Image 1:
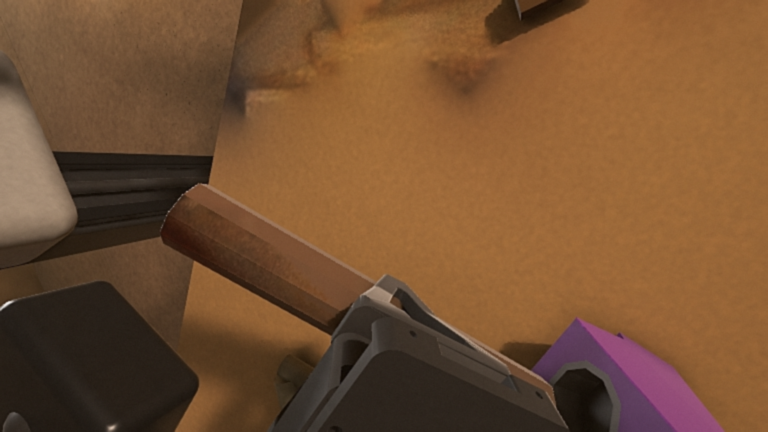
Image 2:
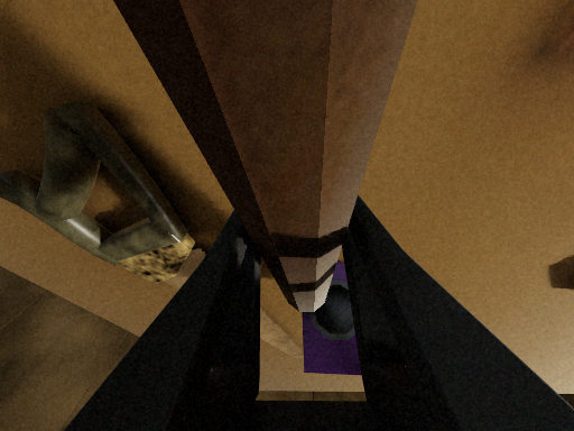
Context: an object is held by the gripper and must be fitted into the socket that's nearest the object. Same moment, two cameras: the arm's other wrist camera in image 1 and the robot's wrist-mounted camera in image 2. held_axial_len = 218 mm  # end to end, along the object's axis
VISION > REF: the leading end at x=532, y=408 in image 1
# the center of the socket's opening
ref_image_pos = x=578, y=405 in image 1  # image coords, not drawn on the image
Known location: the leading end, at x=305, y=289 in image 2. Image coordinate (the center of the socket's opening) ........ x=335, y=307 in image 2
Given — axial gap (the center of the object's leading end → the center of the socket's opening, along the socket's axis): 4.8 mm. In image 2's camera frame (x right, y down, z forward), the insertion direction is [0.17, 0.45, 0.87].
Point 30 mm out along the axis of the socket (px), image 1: x=532, y=387
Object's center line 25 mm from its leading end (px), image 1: x=496, y=388
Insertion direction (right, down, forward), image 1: [0.88, 0.42, 0.21]
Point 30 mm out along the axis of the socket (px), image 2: x=337, y=307
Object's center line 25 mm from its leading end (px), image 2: x=304, y=281
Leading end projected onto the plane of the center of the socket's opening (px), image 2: x=306, y=290
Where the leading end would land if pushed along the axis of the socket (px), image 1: x=539, y=410

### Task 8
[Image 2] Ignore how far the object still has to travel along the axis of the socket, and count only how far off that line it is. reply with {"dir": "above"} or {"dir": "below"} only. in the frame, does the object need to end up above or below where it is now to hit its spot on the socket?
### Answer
{"dir": "below"}

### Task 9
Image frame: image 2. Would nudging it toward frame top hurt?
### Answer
Yes

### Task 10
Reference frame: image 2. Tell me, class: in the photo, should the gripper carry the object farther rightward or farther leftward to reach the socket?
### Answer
It should carry it farther rightward.

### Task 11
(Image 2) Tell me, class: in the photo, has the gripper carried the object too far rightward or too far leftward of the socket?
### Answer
It has carried it too far leftward.

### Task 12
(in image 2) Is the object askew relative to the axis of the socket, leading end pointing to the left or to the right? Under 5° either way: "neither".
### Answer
neither

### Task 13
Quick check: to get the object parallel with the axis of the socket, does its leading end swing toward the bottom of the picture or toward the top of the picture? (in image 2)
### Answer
Up

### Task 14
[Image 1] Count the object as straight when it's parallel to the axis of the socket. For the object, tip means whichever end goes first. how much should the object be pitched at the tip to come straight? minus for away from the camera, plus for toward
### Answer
-4°

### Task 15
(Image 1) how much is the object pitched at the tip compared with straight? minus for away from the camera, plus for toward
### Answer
+4°
